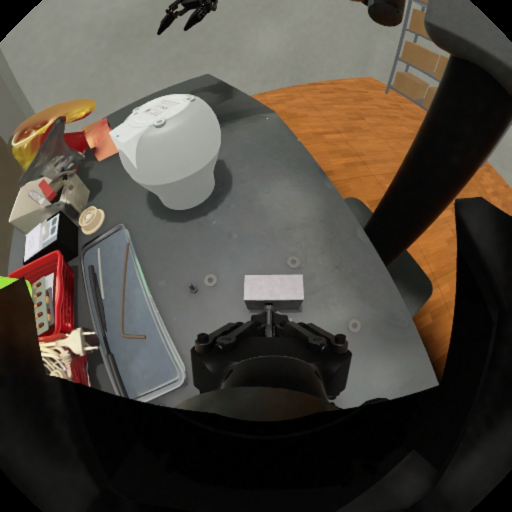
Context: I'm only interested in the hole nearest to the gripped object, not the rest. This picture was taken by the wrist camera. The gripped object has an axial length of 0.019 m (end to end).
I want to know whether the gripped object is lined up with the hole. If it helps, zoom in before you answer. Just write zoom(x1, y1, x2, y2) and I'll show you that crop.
zoom(220, 250, 320, 350)
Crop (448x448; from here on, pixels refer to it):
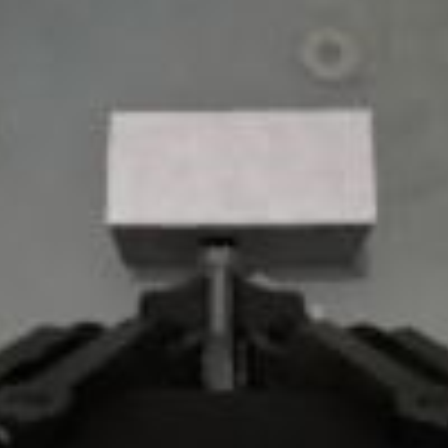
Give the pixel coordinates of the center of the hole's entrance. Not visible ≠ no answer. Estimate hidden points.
(219,242)
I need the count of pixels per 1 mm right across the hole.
4.4
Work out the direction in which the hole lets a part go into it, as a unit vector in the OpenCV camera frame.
[0.02, -0.90, 0.44]
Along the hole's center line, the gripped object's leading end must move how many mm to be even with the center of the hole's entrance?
1.2 mm
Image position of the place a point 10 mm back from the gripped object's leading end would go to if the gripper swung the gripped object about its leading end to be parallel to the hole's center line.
(219,294)
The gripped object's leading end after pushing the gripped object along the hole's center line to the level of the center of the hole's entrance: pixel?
(219,247)
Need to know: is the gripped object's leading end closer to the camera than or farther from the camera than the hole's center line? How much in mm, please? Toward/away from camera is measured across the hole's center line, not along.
Unclear from this view: somewhere between 9.0 mm closer and 9.0 mm farther. A closer look or another angle would help.
